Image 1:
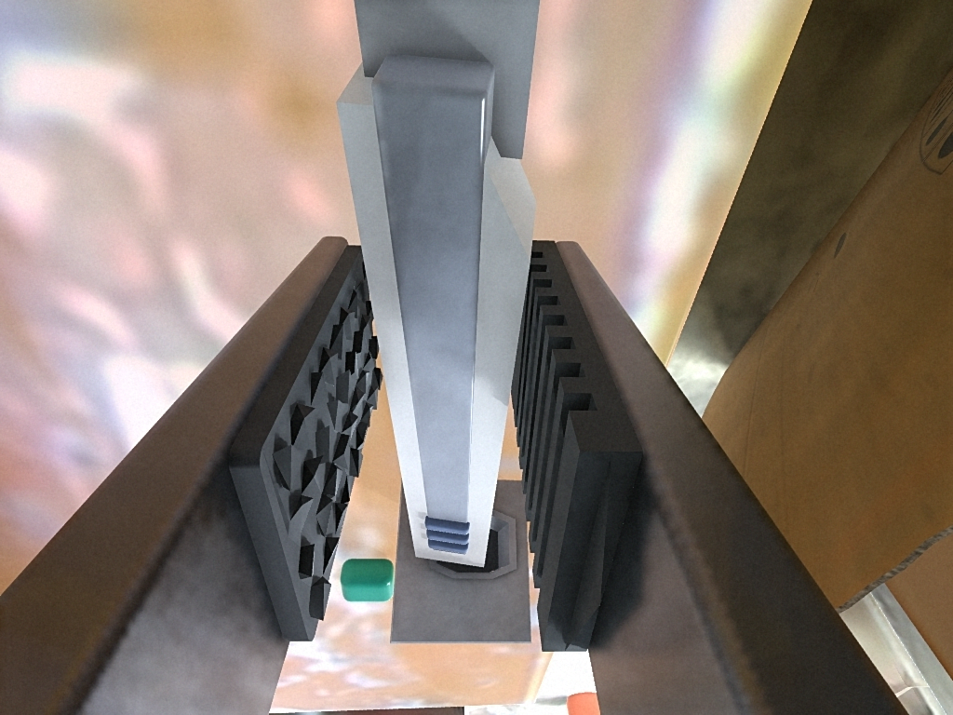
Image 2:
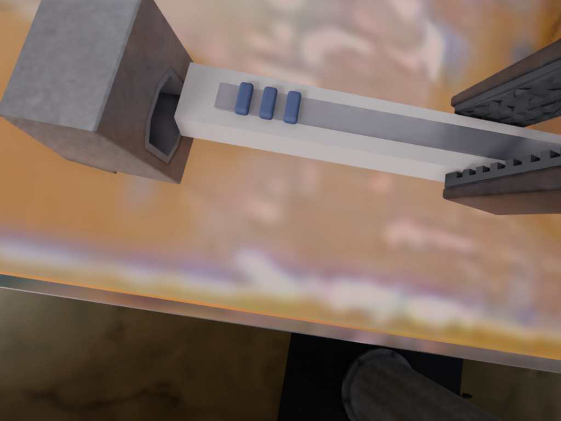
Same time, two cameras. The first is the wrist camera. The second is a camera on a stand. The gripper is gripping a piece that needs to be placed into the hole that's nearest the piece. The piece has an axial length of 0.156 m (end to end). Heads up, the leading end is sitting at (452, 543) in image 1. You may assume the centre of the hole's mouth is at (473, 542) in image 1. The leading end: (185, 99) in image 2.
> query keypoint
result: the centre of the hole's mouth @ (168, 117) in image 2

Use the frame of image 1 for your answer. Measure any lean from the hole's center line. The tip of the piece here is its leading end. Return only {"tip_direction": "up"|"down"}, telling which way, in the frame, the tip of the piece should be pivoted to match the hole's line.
{"tip_direction": "up"}
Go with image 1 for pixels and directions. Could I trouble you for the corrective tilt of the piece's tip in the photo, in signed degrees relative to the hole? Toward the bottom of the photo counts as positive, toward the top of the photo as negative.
-12°
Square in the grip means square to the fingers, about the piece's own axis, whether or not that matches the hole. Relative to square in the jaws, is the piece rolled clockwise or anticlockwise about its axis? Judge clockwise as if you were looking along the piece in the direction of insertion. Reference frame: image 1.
Clockwise
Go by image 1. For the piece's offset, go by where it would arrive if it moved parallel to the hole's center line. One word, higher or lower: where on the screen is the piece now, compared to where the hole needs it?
lower
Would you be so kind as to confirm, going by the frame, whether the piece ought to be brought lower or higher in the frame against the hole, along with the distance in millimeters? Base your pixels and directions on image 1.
Higher, 0.7 mm
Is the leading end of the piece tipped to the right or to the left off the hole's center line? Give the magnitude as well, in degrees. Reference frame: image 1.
Right, 4 deg
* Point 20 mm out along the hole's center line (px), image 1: (480, 534)
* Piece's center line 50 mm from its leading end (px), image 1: (450, 466)
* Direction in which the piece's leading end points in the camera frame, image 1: [-0.03, 0.61, 0.79]
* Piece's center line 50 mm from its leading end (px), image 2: (348, 128)
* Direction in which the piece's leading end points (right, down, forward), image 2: [-0.99, -0.17, -0.02]
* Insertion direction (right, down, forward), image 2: [-0.96, -0.20, 0.19]
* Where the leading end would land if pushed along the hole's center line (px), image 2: (173, 97)
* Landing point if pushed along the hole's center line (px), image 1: (451, 545)
